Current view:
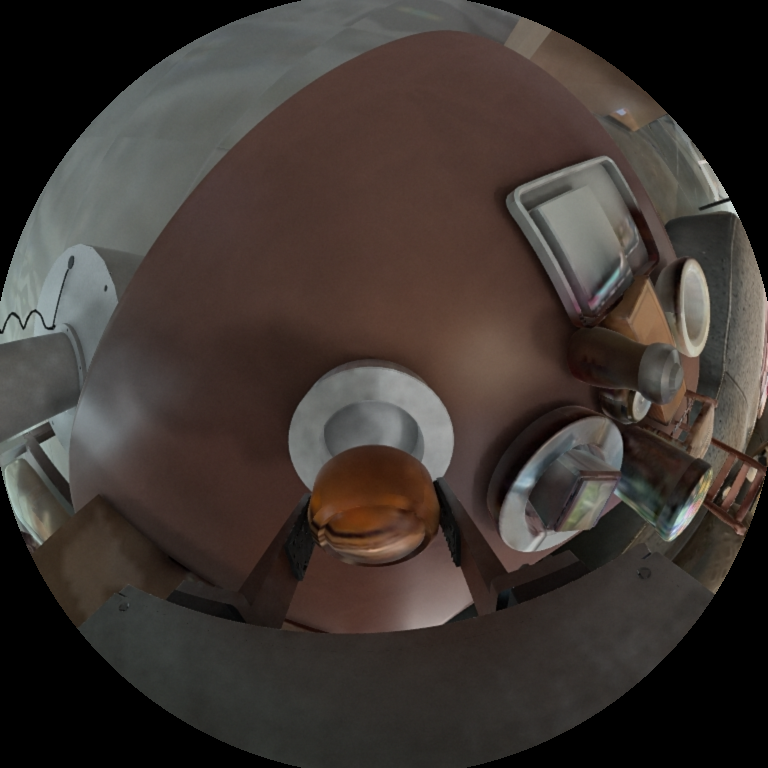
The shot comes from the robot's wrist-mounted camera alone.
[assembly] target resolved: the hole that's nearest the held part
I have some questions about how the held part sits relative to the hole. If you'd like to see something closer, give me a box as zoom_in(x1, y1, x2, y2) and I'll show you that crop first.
zoom_in(290, 360, 500, 570)
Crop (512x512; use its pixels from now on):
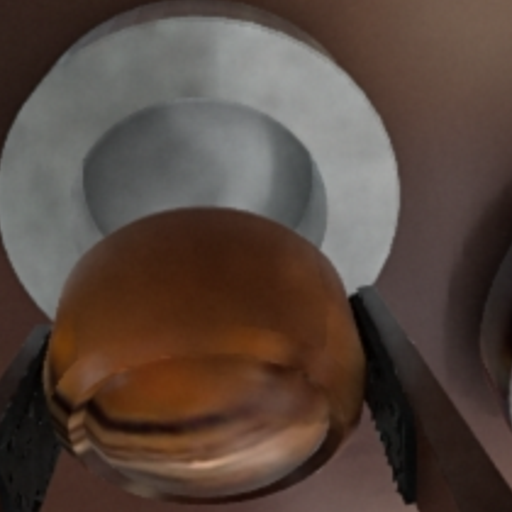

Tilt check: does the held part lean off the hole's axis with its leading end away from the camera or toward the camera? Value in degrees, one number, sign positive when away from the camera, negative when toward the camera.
-9

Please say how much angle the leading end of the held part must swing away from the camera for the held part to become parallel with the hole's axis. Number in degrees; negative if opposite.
9

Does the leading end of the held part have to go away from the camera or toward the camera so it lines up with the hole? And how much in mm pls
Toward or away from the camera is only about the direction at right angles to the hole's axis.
Toward, 7.7 mm

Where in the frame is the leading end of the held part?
[203, 310]

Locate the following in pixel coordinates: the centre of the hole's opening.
[198, 221]

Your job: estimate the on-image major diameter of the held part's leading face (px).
265 px

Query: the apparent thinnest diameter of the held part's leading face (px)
188 px

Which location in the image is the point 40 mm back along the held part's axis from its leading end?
[207, 446]

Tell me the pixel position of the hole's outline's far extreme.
[201, 325]

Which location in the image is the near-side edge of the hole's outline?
[195, 97]

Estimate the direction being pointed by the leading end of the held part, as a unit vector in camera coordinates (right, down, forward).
[-0.05, -0.38, 0.92]

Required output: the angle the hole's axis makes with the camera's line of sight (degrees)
28°

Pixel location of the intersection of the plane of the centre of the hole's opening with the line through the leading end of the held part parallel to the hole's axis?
[201, 245]
